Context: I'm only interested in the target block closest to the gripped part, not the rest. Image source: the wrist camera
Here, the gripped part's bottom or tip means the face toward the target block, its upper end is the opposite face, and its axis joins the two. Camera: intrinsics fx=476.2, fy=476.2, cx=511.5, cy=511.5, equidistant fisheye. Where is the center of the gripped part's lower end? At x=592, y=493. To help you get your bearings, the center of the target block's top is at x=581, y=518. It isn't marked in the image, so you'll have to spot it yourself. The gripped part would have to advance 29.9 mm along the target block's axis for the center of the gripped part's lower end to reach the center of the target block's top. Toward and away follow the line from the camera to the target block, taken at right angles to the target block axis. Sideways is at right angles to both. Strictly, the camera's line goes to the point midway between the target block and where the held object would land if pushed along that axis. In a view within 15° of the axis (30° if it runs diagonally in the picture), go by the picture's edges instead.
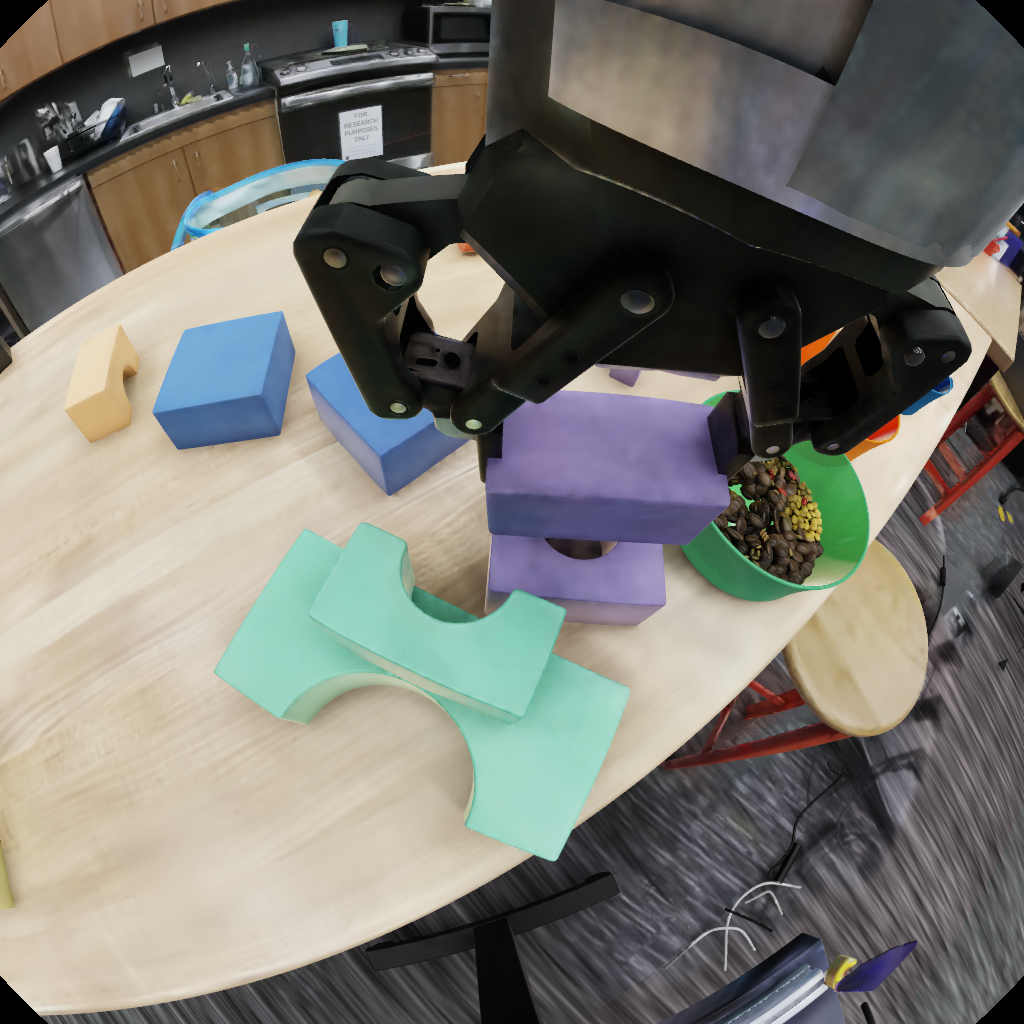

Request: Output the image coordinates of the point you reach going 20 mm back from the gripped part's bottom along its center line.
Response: x=603, y=468
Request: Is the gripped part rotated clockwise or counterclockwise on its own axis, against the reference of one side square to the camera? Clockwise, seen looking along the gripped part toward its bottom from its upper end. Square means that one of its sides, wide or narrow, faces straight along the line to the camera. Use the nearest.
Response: Counterclockwise
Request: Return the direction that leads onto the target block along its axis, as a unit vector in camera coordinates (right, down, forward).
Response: [-0.10, 0.48, 0.87]
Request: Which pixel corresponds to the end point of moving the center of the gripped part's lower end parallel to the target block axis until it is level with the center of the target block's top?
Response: x=575, y=528
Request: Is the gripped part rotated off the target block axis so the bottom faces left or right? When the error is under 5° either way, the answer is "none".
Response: none
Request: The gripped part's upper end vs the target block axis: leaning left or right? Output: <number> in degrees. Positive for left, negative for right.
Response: 0
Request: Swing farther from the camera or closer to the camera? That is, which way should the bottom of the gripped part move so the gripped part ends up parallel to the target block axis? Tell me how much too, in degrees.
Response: 6° closer
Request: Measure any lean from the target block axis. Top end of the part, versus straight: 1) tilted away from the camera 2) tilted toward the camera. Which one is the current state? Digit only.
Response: 2
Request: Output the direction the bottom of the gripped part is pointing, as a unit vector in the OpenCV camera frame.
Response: [-0.04, 0.39, 0.92]
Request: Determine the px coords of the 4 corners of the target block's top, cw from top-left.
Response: x=501, y=438, x=655, y=458, x=668, y=606, x=486, y=592
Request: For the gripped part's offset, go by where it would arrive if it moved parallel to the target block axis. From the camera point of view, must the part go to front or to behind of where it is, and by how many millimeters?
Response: To behind, 6.0 mm
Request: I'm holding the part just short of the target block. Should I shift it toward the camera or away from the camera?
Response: I should shift it away from the camera.
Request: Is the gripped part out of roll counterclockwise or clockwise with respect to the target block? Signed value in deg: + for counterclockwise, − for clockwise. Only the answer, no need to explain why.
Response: 2
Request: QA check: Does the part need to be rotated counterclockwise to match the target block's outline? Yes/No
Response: No
